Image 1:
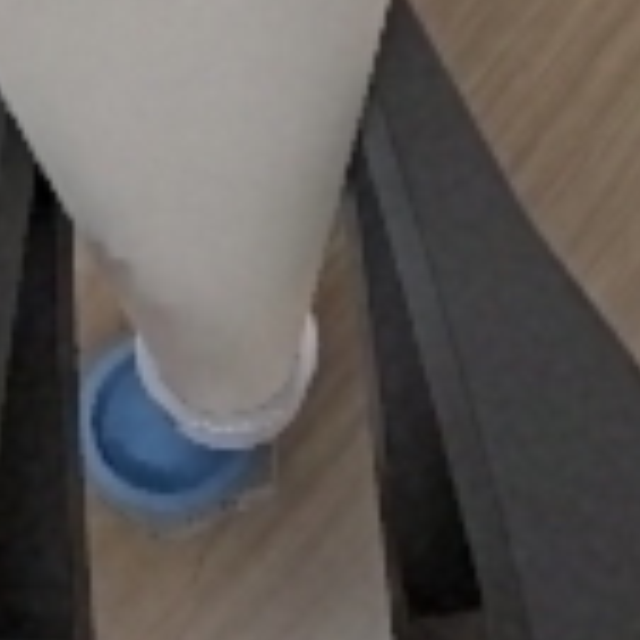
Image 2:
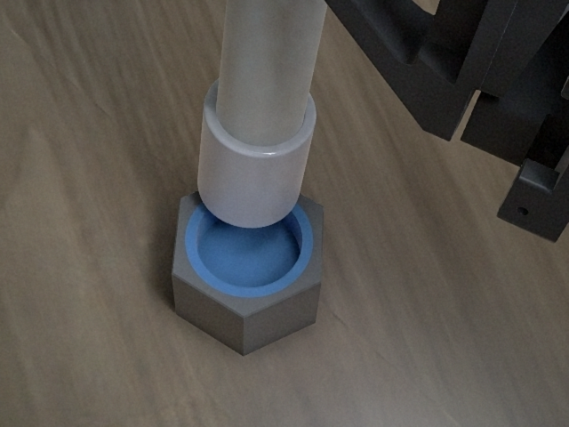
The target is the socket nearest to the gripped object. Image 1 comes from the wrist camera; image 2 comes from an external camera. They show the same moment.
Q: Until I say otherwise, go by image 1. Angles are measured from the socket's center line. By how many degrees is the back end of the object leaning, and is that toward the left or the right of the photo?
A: 4°, toward the right.
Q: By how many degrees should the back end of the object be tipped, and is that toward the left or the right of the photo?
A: 4°, toward the left.
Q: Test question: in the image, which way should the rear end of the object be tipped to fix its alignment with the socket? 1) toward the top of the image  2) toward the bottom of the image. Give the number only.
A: 1
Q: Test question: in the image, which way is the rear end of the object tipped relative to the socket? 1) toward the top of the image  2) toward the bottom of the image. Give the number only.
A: 2
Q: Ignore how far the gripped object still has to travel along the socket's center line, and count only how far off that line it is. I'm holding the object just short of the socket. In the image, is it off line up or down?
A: up
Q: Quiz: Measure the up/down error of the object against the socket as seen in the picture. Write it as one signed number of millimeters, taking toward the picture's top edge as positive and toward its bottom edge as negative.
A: +9.1 mm
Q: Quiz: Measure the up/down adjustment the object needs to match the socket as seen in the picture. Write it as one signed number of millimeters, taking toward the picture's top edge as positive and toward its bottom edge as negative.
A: -9.1 mm
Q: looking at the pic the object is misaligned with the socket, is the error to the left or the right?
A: to the right
